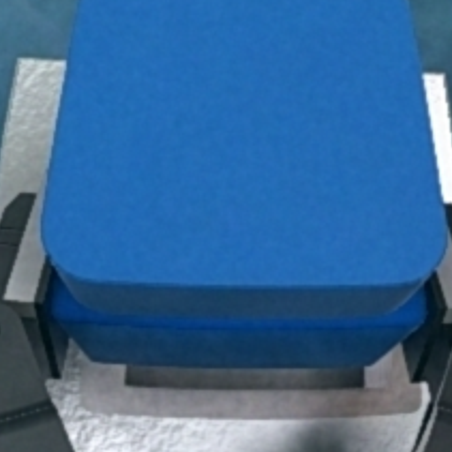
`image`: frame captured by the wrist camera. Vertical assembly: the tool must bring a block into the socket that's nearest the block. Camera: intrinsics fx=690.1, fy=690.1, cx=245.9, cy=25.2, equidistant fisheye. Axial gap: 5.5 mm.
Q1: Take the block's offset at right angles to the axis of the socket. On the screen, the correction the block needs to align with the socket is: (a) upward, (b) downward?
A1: (b) downward

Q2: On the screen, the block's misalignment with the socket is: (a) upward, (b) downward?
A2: (a) upward

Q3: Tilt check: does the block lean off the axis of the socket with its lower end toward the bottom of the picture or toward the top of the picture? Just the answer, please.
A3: Down

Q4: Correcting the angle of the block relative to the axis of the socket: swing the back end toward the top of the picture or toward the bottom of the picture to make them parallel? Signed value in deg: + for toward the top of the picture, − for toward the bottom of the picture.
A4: -5.3

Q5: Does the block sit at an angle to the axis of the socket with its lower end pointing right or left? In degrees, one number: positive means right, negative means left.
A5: 0.5

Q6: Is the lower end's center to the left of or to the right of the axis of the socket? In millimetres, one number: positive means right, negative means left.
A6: -5

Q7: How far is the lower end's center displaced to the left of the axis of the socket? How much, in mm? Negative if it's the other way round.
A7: 5
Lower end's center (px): (233, 235)
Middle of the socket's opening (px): (253, 257)
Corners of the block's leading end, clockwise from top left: (111, 115), (357, 121), (378, 366), (86, 362)
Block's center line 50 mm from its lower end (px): (244, 128)
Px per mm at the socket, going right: 4.2
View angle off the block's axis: 21.1 degrees
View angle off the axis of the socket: 14.5 degrees
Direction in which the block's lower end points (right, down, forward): [-0.05, 0.62, 0.78]
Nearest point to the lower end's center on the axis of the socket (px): (255, 251)
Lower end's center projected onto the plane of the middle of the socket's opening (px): (232, 241)
